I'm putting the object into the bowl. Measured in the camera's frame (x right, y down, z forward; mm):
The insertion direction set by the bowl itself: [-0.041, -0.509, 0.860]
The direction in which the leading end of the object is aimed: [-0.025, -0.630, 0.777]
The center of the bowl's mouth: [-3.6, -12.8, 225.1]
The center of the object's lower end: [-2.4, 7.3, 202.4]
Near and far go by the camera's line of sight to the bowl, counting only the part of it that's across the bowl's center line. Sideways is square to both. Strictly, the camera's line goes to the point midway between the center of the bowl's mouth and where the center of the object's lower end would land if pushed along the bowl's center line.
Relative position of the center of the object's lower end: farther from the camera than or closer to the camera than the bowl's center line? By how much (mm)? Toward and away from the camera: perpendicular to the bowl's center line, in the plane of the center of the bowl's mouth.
5.7 mm farther
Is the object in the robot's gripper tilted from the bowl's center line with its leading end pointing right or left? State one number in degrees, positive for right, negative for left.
1.3
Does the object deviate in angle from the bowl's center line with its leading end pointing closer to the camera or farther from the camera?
closer
